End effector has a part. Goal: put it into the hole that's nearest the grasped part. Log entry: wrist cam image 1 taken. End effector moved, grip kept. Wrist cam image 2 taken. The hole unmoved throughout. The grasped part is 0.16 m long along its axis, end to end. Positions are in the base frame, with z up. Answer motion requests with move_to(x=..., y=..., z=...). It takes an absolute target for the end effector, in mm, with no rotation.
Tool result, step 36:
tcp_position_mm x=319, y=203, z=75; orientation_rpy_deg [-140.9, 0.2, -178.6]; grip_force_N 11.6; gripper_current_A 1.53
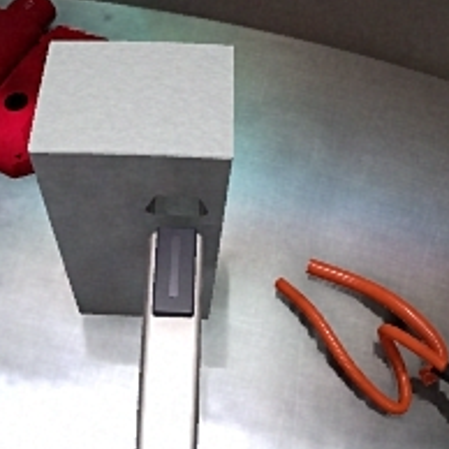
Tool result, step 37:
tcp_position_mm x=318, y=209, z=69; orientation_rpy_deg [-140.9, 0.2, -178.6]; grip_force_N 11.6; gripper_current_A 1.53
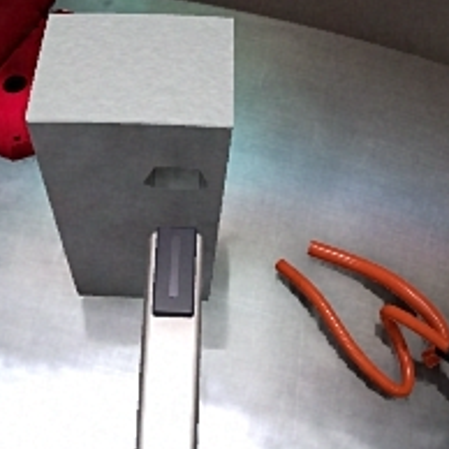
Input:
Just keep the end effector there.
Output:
move_to(x=318, y=209, z=69)
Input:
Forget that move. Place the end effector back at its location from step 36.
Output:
move_to(x=319, y=203, z=75)
